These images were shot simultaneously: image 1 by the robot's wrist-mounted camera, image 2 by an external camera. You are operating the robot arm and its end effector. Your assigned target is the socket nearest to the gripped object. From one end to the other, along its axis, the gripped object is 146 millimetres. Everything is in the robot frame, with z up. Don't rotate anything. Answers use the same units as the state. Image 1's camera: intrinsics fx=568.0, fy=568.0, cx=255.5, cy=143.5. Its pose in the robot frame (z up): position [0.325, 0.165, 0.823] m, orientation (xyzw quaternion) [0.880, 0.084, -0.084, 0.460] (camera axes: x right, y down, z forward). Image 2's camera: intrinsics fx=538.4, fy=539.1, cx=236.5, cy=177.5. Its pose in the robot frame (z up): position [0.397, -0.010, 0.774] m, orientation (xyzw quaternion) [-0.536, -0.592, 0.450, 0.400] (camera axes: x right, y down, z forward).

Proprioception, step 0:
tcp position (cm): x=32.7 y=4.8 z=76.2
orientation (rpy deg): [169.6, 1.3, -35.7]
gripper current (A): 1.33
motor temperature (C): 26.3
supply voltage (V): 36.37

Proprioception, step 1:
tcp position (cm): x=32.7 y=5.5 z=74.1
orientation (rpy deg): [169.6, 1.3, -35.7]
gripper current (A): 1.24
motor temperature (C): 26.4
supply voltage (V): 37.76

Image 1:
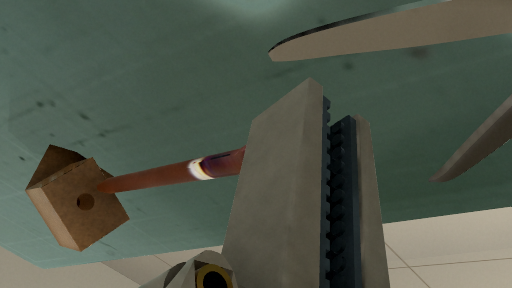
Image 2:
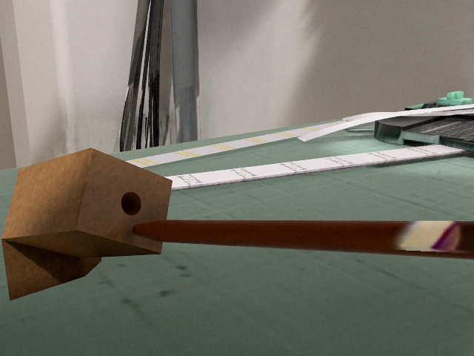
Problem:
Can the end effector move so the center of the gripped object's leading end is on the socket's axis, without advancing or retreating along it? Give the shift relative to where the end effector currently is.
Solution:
x=-0.3 y=-0.1 z=0.8
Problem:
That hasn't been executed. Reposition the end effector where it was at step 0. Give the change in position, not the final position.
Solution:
x=0.0 y=-0.7 z=2.1
